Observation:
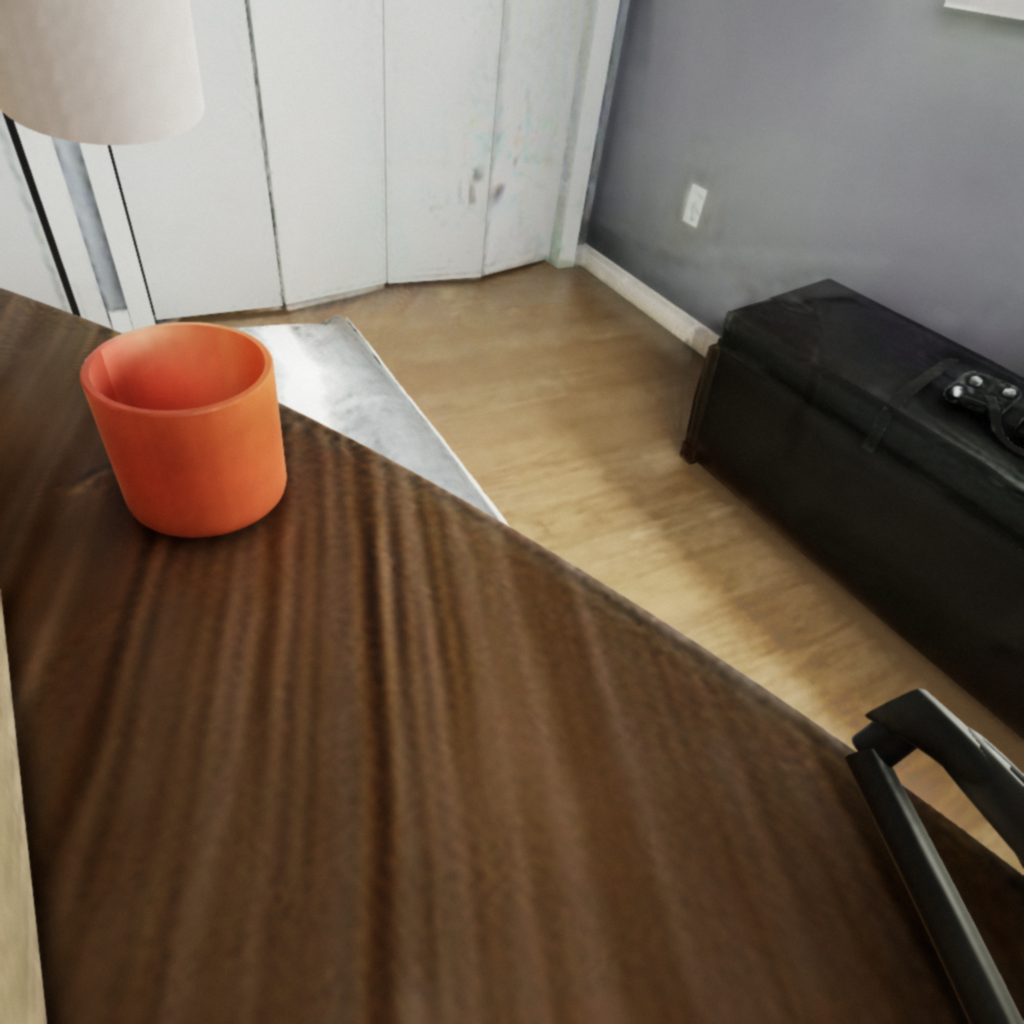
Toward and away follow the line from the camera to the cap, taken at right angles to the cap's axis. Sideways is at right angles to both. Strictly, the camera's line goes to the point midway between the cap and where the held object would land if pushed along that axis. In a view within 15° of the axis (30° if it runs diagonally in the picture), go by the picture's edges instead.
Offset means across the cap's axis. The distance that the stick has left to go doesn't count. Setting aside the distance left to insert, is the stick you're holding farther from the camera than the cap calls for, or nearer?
Farther

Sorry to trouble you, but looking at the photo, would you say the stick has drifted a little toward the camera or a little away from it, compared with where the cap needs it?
away

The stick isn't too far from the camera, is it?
Yes, it is.

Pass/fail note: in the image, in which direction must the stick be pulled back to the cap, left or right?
Right

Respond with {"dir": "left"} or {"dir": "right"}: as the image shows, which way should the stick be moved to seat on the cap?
{"dir": "right"}

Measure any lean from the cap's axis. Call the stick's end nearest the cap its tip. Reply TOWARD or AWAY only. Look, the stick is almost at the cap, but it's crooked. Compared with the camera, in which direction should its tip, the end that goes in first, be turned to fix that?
TOWARD

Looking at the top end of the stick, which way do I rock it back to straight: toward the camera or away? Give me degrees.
Away from the camera, 11.0°

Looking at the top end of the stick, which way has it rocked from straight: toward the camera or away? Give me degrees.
Toward the camera, 11.0°
